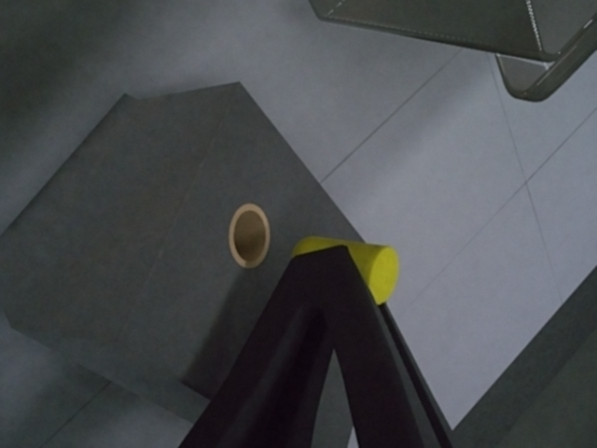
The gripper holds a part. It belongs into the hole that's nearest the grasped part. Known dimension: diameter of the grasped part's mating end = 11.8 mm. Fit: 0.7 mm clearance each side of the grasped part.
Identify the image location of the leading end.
(296, 254)
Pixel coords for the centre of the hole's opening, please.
(250, 235)
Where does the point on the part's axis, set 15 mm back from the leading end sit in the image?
(348, 267)
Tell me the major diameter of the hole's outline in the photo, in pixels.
51
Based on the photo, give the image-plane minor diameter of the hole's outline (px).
32
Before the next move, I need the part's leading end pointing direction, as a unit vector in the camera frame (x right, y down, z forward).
[-0.79, -0.16, 0.58]
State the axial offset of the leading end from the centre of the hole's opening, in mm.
15
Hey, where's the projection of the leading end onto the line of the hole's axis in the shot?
(298, 236)
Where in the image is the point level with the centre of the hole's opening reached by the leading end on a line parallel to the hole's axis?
(248, 253)
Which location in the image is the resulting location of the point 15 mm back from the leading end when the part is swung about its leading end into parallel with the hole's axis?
(350, 255)
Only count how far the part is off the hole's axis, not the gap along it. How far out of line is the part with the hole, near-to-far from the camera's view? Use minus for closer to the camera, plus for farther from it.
-1 mm
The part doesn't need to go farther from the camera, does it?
Yes, it does.
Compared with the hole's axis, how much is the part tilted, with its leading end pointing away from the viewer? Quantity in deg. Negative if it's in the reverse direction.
1
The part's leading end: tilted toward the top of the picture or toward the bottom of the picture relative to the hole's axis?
up
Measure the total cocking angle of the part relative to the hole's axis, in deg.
10
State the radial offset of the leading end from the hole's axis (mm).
5
